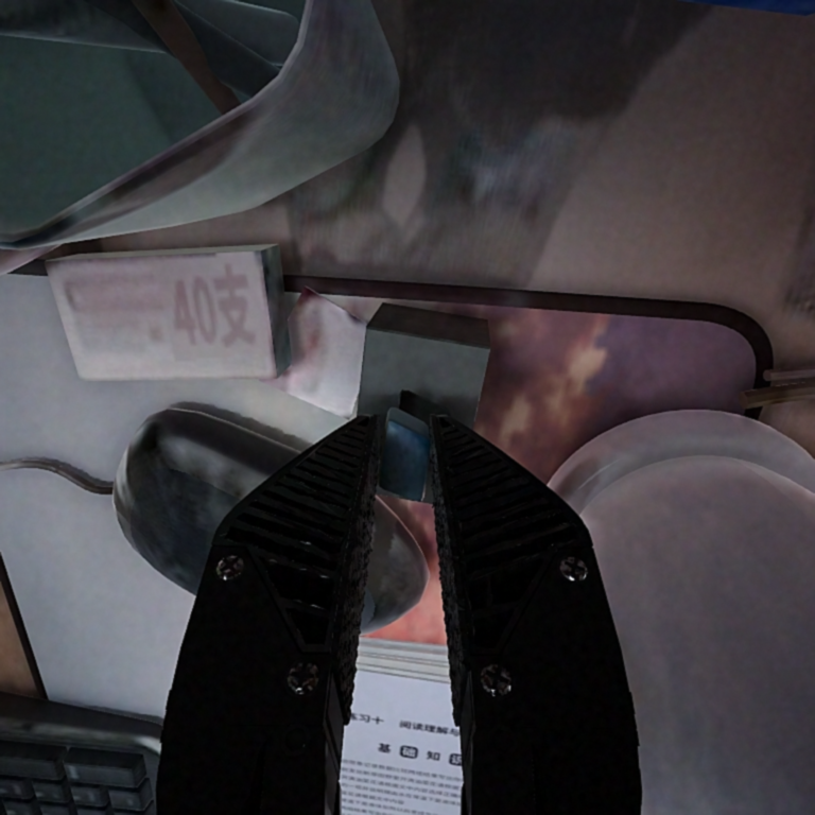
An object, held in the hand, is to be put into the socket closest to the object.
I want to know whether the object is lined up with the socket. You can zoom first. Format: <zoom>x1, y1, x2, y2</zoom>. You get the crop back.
<zoom>340, 360, 500, 520</zoom>
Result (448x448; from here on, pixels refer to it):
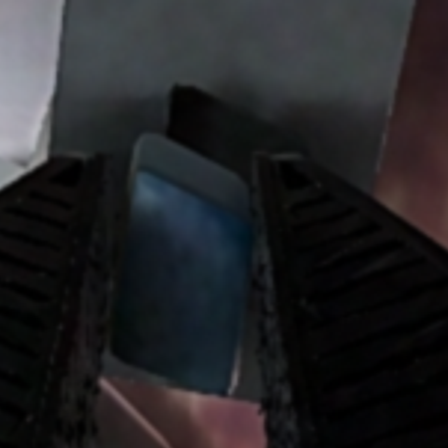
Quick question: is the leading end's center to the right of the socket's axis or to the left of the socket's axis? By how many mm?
Left, 4 mm
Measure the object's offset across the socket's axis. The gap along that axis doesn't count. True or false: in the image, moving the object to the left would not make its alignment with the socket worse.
False
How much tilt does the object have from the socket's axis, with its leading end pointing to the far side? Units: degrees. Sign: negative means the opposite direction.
+11.7
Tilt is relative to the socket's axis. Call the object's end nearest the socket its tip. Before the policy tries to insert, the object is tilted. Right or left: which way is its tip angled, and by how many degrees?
Left, 3.6 degrees
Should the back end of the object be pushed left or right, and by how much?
Left, 3.6°
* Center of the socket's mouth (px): [230, 204]
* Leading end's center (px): [185, 236]
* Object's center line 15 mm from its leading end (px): [183, 285]
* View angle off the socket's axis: 27.1 degrees
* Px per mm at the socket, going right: 9.6
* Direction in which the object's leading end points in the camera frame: [0.01, -0.23, 0.97]
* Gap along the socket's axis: 8 mm
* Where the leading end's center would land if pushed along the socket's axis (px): [194, 201]
